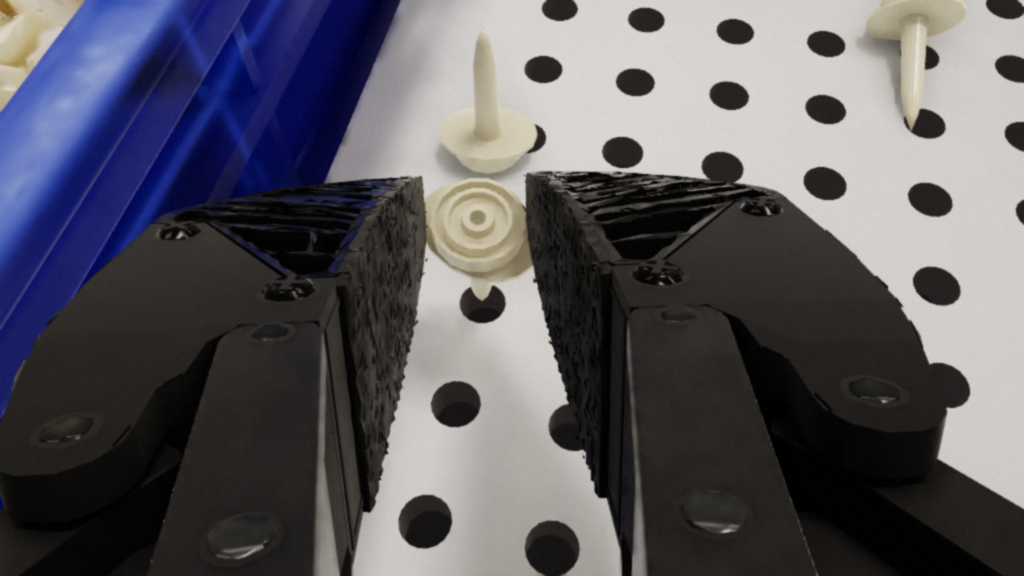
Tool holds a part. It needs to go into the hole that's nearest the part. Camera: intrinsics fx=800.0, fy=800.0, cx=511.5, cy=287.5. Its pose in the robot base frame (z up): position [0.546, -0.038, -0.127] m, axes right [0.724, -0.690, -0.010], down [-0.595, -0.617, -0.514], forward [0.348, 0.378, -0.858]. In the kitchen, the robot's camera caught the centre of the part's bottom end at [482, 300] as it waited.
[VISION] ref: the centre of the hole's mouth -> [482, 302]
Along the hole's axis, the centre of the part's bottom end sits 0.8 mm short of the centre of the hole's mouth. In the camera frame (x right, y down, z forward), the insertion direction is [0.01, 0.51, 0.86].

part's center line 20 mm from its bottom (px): [480, 262]
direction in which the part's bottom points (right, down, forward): [-0.01, 0.40, 0.92]
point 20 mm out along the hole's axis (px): [478, 253]
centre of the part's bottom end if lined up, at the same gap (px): [482, 301]
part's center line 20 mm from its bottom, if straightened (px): [477, 250]
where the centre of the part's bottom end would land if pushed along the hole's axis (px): [482, 302]
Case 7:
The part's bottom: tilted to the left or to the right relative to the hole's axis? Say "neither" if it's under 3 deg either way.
neither
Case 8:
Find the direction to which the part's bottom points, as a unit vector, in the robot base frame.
[0.07, 0.11, -0.99]
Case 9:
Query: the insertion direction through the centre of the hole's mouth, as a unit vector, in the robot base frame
[0.00, 0.00, -1.00]
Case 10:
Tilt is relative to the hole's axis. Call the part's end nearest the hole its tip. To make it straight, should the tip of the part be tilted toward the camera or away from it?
The tip should be tilted 8° toward the camera.
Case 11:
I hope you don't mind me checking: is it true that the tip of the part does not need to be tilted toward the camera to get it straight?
No
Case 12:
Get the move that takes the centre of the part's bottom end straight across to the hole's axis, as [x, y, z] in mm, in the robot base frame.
[0.0, -0.1, 0.0]
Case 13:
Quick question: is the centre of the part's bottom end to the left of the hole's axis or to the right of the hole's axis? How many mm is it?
left, 0.1 mm
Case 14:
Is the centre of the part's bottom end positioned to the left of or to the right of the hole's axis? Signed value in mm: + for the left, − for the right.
0.1
